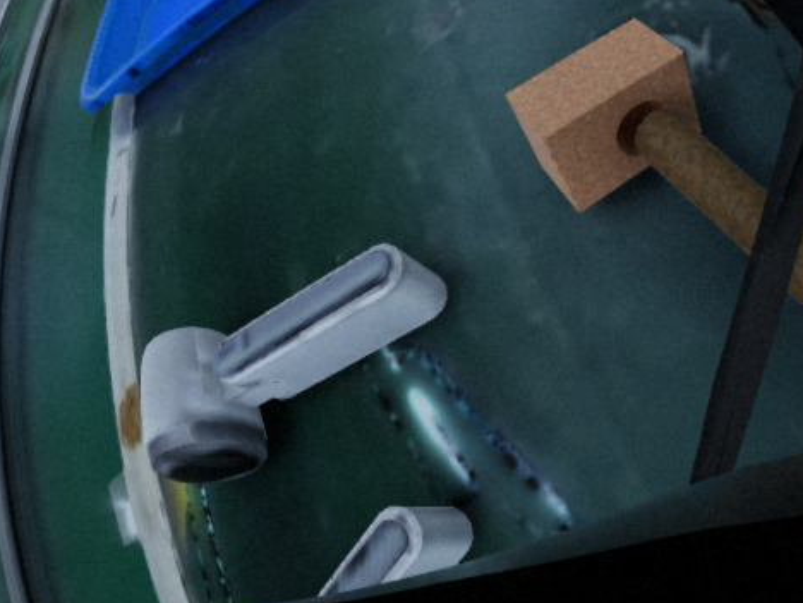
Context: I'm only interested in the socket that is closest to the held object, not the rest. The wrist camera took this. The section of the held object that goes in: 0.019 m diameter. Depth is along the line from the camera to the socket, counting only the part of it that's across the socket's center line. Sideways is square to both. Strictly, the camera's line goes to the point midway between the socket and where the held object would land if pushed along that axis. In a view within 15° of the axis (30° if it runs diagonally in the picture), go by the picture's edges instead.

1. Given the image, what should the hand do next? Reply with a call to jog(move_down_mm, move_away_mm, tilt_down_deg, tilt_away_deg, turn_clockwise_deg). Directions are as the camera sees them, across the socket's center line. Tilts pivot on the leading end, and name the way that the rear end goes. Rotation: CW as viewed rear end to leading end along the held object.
jog(2.1, -0.5, 0, -1, 0)
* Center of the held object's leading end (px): x=653, y=129
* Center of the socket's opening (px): x=643, y=128
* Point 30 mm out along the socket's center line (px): x=696, y=175
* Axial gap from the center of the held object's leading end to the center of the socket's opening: 3.0 mm
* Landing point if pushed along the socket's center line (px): x=648, y=124
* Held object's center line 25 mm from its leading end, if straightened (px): x=697, y=167
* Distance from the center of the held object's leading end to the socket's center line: 2.1 mm
